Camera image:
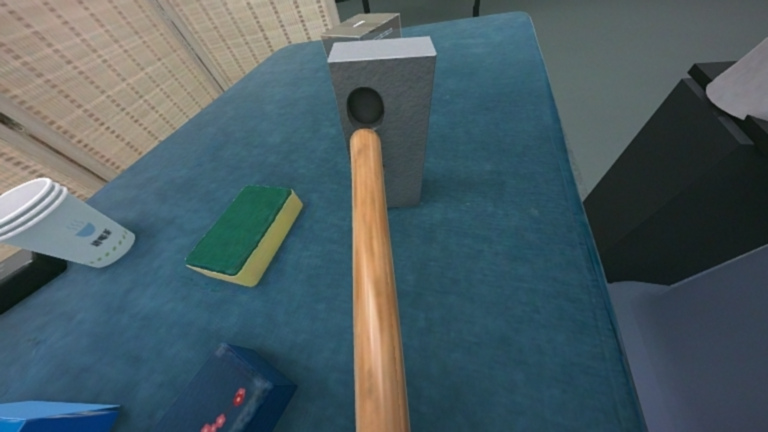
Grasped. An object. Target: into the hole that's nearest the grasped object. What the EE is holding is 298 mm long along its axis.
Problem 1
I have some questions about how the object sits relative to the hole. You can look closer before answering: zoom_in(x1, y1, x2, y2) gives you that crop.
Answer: zoom_in(220, 10, 490, 280)
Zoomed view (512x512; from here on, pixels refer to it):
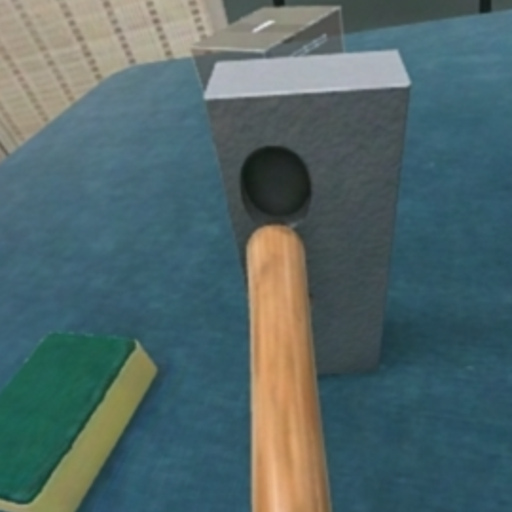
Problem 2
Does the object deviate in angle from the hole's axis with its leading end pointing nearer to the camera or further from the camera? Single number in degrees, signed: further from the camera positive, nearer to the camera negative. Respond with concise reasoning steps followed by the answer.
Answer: Leading end at (275, 252)
50 mm back along its center line: (283, 366)
If it were straight, that would be at (269, 354)
The difference has a component of 11.7 px further from the camera
At about 2.18 px/mm, that's 11.7 / 2.18 = 5.4 mm
Its back end leans asin(5.4 / 50) = 6° that way, so its leading end points nearer to the camera
=> -6
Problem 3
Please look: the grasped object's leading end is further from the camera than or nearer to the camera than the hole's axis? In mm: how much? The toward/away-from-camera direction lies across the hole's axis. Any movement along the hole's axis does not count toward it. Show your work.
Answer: Leading end at (275, 252), hole at (276, 191)
Gap along the axis ≈ 22.4 mm
Pushed straight in, it lands at (278, 218)
Its miss has a component of 26.6 px further from the camera
Scale that way ≈ 2.43 px/mm
Offset = 26.6 / 2.43 = 10.9 mm
=> 10.9 mm further
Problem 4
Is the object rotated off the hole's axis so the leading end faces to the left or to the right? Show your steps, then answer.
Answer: Leading end at (275, 252)
50 mm back along its center line: (283, 366)
If it were straight, that would be at (269, 354)
The difference has a component of 14.8 px to the right
At about 3.33 px/mm, that's 14.8 / 3.33 = 4.4 mm
Its back end leans asin(4.4 / 50) = 5° that way, so its leading end points to the left
=> left
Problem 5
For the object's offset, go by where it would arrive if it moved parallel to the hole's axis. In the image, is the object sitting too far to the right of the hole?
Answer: Yes
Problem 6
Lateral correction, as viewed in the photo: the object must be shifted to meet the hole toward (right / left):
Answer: Left
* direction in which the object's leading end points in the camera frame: [-0.09, -0.86, 0.50]
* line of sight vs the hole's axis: 28 deg
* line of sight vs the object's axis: 42 deg
